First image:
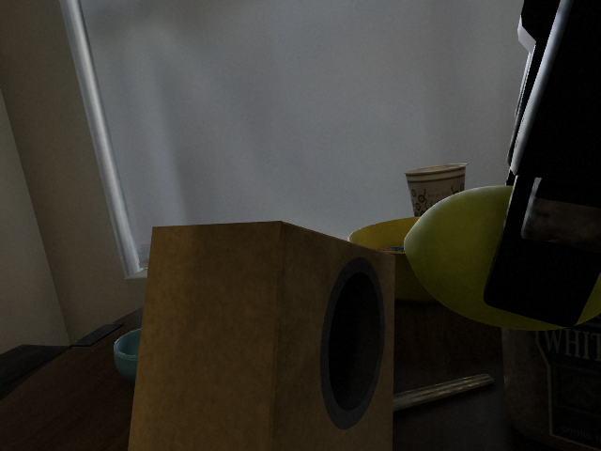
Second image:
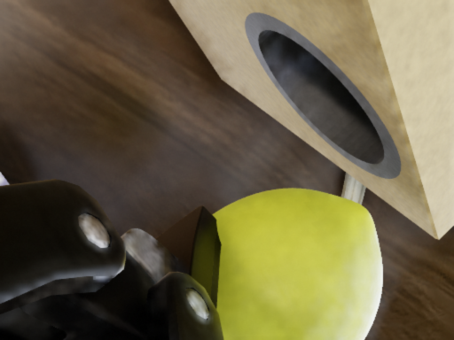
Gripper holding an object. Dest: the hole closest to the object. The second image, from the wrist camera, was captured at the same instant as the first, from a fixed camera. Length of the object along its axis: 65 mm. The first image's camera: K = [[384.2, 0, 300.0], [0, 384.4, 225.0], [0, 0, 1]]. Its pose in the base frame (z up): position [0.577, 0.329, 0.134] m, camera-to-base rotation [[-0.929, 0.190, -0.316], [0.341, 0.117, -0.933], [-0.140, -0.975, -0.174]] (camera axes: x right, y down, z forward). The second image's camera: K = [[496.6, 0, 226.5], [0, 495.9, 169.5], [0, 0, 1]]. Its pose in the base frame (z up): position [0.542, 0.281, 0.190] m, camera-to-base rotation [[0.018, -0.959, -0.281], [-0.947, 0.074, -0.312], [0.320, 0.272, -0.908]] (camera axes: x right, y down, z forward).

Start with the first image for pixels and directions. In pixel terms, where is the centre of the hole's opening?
(358, 339)
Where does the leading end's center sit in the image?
(403, 242)
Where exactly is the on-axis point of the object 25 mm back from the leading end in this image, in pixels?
(480, 253)
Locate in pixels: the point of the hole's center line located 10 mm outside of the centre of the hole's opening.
(385, 342)
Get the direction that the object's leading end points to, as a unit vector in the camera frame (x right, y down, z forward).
[-0.90, -0.13, 0.41]
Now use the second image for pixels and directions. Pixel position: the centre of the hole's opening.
(318, 99)
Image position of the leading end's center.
(367, 210)
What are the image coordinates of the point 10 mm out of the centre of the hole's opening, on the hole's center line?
(292, 123)
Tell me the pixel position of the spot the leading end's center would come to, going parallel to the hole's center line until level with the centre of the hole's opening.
(416, 164)
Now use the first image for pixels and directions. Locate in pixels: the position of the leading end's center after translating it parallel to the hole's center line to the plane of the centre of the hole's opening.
(362, 242)
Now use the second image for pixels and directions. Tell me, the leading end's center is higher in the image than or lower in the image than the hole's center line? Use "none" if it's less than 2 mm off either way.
lower
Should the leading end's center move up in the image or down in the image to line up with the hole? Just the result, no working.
up
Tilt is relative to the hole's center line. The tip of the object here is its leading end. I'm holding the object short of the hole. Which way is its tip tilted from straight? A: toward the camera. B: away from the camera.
A
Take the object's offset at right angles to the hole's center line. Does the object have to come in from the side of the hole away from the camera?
No
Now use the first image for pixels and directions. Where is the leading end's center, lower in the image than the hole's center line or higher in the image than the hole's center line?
higher
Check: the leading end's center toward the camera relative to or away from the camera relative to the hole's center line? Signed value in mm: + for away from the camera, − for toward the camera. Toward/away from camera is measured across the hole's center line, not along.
+0.9
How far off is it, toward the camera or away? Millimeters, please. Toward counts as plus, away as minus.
-0.9 mm
